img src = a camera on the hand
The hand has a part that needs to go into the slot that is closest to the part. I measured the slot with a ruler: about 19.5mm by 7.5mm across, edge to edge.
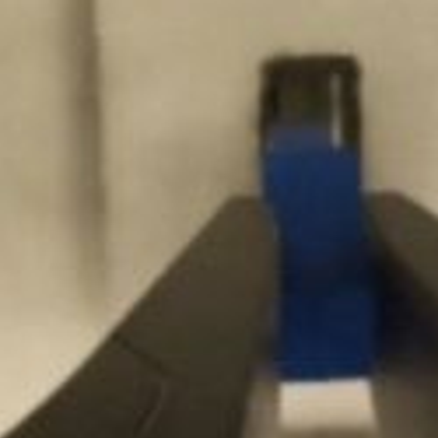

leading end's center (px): x=300, y=197
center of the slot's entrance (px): x=310, y=156
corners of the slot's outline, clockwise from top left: x=277, y=76, x=341, y=74, x=343, y=234, x=280, y=236
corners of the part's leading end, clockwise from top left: x=268, y=122, x=328, y=119, x=331, y=268, x=274, y=271
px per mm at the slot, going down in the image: 8.2
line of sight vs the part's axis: 28.0 degrees
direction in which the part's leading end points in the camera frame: [0.01, -0.41, 0.91]

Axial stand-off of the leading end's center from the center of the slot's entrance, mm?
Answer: Unclear from nearly end-on: roughly 8 to 23 mm. A look from the side would settle it.
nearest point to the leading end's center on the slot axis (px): x=319, y=177
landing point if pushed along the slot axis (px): x=293, y=175
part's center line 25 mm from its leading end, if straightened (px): x=321, y=264

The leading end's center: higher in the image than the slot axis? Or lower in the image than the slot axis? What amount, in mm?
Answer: lower, 2.3 mm

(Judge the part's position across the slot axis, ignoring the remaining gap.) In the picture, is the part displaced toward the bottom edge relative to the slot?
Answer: Yes

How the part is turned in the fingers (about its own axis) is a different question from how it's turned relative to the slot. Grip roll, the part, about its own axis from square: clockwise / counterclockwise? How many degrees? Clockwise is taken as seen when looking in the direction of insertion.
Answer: counterclockwise, 1.4 degrees

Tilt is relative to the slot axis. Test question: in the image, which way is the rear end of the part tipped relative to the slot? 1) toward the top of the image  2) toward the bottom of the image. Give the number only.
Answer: 2

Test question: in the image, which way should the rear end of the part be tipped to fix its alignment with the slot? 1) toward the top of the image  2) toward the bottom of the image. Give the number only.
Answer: 1
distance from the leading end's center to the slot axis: 3.1 mm
